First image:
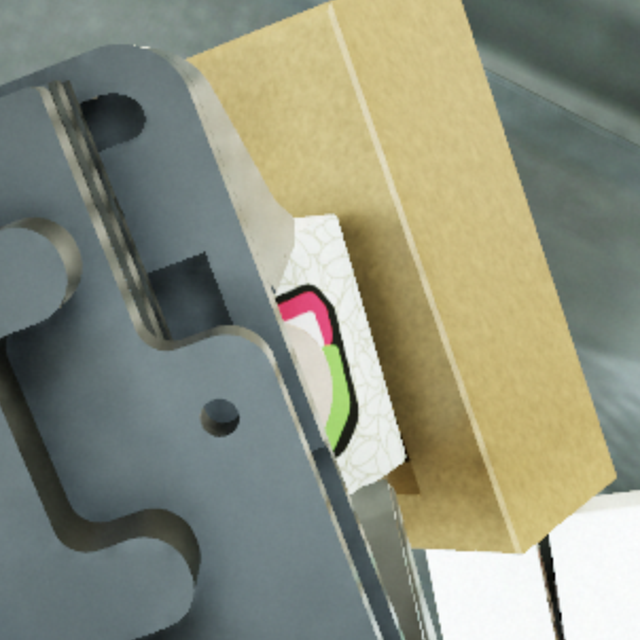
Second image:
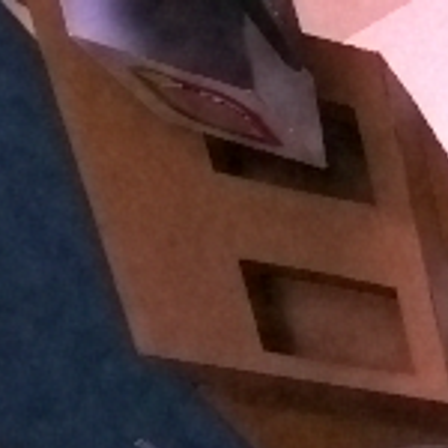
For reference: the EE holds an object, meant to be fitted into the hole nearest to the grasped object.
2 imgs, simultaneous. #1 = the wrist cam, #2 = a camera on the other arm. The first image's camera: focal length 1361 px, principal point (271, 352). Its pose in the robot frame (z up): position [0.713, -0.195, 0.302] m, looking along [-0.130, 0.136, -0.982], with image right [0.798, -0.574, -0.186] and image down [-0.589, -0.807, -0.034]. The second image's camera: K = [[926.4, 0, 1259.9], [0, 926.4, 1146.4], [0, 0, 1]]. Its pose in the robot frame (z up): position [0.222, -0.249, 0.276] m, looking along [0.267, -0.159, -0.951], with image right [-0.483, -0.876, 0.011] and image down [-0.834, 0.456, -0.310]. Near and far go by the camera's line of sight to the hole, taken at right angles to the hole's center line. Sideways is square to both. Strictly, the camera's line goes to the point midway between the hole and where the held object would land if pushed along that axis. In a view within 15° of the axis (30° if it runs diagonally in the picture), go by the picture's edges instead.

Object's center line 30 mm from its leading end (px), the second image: (170, 27)
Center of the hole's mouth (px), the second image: (284, 139)
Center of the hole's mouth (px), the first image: (324, 378)
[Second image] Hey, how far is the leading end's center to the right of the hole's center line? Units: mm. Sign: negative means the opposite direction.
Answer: -7
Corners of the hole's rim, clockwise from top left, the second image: (183, 64), (354, 105), (377, 207), (213, 172)
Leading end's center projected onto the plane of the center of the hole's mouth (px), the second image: (246, 106)
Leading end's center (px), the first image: (318, 339)
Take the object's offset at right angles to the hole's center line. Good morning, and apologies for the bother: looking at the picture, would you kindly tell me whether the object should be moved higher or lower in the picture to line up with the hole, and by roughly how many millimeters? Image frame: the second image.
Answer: Lower, by 6 mm
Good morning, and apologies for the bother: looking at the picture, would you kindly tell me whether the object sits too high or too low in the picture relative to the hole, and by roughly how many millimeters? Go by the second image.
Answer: Too high, by 6 mm
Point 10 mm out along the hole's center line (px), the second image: (265, 119)
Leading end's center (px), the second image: (239, 99)
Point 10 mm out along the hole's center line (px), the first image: (278, 406)
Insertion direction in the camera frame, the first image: [0.69, -0.39, 0.60]
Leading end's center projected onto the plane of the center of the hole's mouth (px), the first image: (334, 330)
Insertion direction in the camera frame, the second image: [-0.35, -0.37, 0.86]
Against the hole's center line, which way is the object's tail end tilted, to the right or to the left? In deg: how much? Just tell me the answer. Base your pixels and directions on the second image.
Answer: 0 deg
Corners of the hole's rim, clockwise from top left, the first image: (230, 266), (334, 247), (423, 495), (316, 493)
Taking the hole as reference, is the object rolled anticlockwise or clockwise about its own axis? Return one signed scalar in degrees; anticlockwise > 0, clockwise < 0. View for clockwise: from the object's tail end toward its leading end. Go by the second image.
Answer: -5
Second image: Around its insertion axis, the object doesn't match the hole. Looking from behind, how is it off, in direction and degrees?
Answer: Clockwise by 5°
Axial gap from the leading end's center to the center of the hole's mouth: 3 mm
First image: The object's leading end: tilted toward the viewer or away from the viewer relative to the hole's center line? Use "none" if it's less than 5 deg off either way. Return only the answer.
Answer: none
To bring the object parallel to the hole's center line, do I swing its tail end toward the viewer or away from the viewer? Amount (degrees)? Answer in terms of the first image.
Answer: Away, 1 deg
